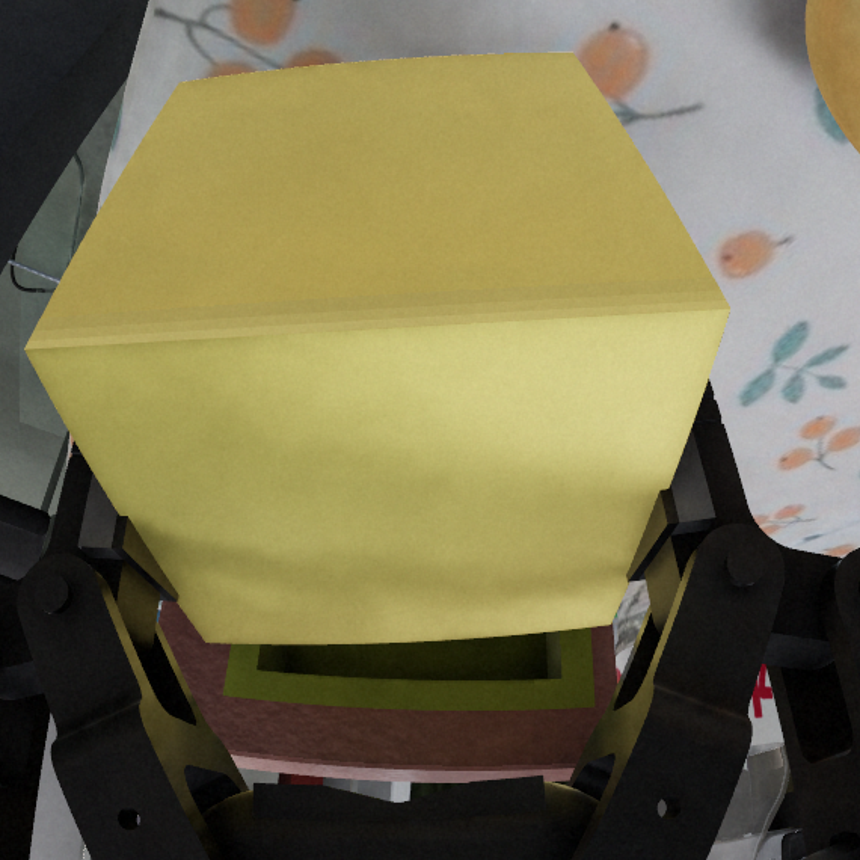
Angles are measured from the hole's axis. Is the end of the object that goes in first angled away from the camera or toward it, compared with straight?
toward
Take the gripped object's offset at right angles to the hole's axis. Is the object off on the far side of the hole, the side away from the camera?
No
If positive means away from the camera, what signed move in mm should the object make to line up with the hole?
+9.2 mm
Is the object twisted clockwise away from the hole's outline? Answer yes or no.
No
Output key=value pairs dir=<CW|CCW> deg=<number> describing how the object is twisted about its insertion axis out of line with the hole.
dir=CCW deg=4
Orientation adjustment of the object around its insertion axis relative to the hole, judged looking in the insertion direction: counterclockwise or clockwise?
clockwise
